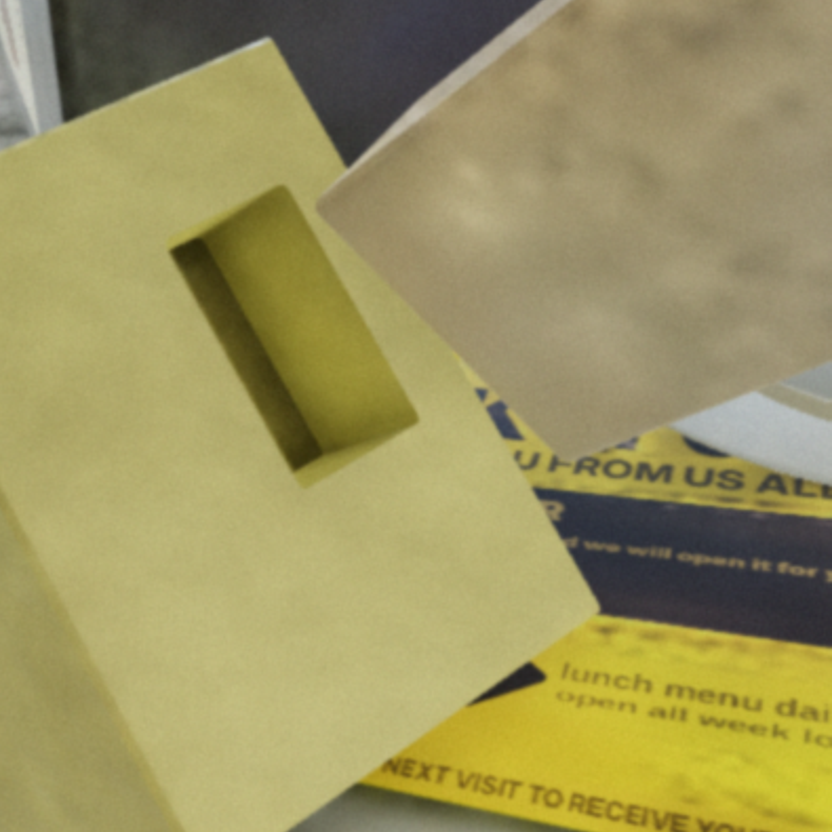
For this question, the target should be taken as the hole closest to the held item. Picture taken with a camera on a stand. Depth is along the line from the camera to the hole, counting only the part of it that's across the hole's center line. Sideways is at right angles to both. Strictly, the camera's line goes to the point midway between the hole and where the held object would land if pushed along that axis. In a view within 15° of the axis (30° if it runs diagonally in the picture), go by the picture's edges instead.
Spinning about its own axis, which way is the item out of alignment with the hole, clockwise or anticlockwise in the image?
It's out anticlockwise.
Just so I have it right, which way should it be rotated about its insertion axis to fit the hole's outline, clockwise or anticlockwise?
Clockwise
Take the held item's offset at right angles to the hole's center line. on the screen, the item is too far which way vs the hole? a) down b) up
a
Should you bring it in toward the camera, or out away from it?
Out away from it
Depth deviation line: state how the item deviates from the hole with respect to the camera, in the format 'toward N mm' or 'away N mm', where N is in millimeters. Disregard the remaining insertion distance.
toward 8 mm
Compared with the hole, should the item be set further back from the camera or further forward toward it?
Further back
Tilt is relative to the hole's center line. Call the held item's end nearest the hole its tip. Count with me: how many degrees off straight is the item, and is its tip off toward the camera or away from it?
3 degrees, away from the camera.
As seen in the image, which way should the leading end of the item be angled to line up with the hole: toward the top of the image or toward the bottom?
top
